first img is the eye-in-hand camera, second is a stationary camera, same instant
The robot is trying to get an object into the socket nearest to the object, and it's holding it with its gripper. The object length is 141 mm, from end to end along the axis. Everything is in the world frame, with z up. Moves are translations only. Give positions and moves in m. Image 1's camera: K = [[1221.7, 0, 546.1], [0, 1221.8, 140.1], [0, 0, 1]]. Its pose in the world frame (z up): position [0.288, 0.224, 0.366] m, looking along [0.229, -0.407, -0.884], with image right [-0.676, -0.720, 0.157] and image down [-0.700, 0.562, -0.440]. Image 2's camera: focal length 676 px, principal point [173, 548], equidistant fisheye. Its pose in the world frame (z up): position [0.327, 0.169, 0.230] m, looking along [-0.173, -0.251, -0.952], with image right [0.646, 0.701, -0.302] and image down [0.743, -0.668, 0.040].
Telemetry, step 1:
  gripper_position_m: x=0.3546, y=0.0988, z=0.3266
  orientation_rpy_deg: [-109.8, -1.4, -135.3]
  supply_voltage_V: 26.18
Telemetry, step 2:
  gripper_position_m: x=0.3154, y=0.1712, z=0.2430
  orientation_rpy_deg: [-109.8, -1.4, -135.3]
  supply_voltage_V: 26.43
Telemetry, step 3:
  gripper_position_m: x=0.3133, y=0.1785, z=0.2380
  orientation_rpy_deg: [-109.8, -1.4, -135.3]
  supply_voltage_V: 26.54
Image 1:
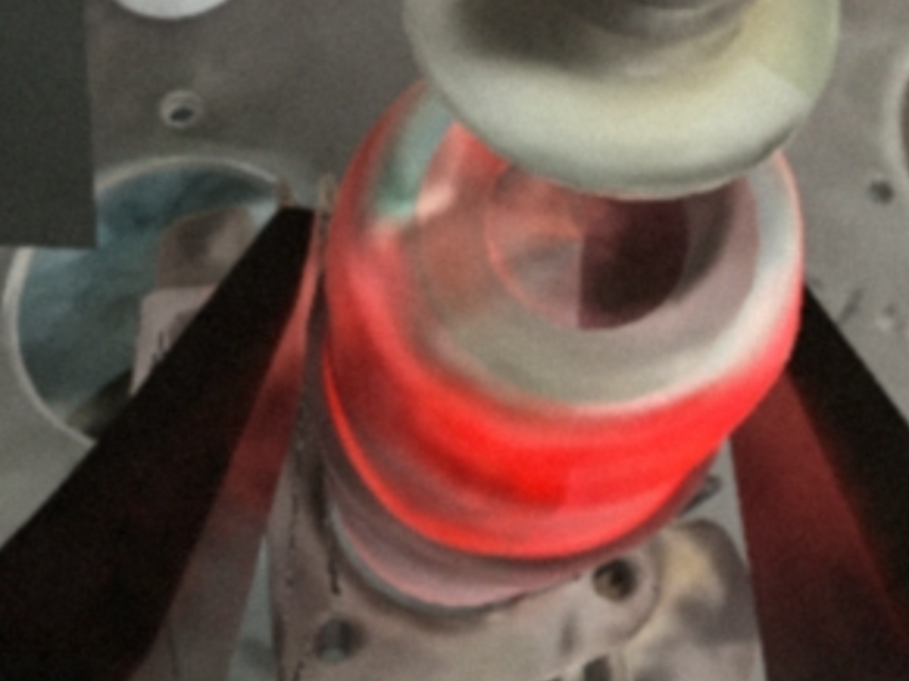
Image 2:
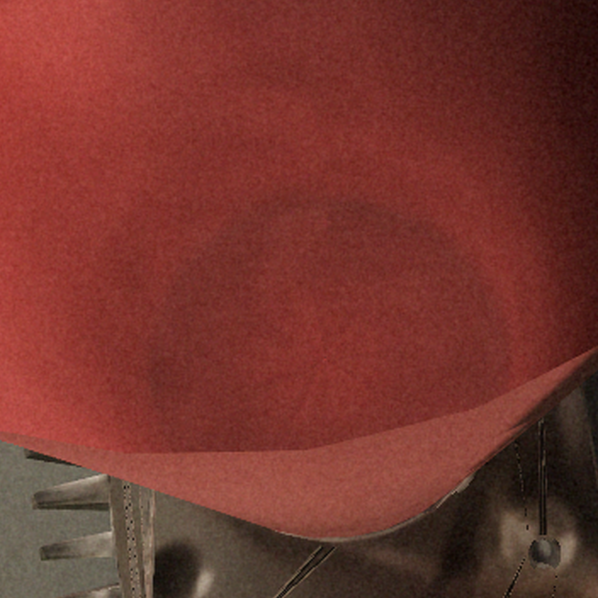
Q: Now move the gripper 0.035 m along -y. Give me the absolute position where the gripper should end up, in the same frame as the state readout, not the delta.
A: x=0.3133, y=0.1435, z=0.2380
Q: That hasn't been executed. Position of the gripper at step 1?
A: x=0.3546, y=0.0988, z=0.3266
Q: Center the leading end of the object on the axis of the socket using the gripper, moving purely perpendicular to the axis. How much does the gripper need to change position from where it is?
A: x=0.0001, y=0.0003, z=0.0000
